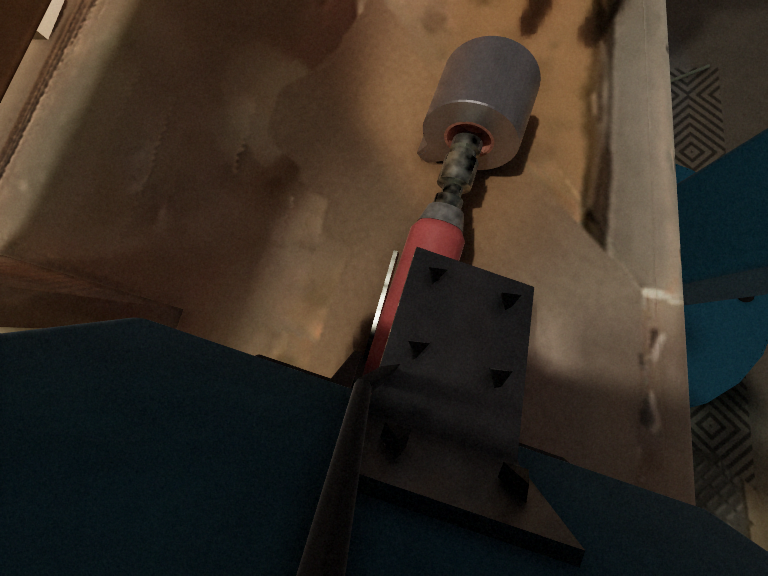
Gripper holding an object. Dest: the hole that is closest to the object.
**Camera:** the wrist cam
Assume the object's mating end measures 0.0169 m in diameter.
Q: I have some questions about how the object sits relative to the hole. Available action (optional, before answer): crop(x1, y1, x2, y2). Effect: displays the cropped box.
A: crop(360, 60, 560, 260)
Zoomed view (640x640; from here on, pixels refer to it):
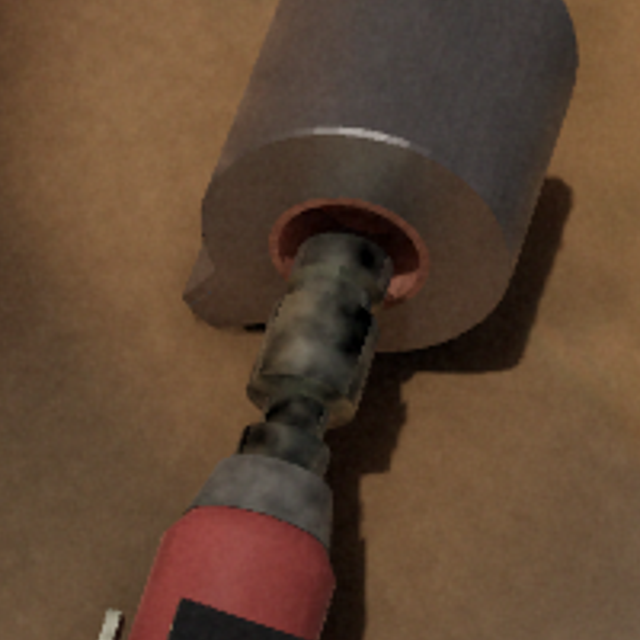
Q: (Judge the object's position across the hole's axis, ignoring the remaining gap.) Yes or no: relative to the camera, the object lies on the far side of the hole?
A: No
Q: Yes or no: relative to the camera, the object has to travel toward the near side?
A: No
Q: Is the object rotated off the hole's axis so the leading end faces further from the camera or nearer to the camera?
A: nearer
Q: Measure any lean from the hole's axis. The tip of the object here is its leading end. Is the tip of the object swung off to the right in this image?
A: No.
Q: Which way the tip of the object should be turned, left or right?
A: It should be turned to the right.
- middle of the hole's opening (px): (347, 258)
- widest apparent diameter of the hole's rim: 144 px
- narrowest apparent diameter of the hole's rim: 97 px
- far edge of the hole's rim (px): (331, 301)
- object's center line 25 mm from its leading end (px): (297, 408)
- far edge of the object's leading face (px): (336, 285)
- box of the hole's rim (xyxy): [277, 205, 419, 305]
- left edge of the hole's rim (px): (278, 237)
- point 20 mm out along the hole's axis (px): (306, 370)
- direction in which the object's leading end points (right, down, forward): [0.32, -0.95, 0.05]
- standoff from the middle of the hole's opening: 2 mm
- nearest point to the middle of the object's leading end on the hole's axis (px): (343, 268)
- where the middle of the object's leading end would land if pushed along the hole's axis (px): (350, 248)
